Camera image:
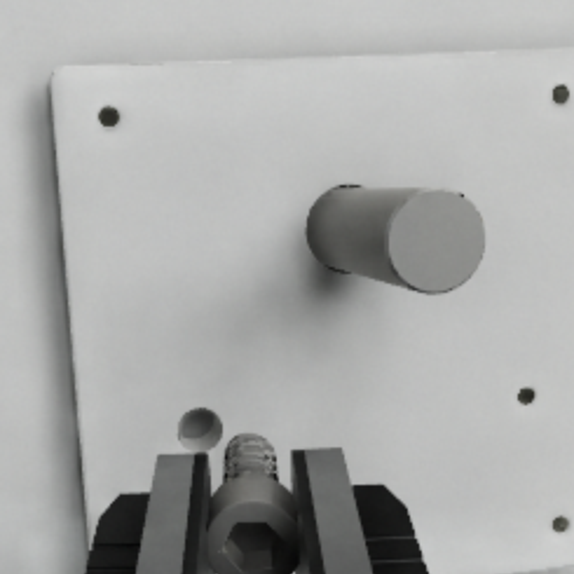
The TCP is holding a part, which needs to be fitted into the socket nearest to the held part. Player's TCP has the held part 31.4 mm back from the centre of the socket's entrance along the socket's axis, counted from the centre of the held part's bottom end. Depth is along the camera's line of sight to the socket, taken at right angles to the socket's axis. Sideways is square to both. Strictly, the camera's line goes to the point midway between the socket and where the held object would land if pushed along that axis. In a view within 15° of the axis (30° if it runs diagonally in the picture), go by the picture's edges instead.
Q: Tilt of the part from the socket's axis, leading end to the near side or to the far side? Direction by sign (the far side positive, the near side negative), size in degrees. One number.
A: 0
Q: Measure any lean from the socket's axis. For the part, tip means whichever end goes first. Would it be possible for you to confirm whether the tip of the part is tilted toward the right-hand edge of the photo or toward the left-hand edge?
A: It is tilted toward the right-hand edge.
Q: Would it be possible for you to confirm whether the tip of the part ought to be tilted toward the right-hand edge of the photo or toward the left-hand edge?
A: It ought to be tilted toward the left-hand edge.
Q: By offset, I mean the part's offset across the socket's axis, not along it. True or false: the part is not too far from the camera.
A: True
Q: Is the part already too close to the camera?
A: Yes
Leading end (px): (249, 456)
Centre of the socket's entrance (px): (199, 430)
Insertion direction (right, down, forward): [-0.16, -0.14, 0.98]
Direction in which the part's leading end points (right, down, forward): [0.02, -0.24, 0.97]
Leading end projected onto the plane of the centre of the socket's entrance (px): (217, 407)
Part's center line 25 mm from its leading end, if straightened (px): (288, 513)
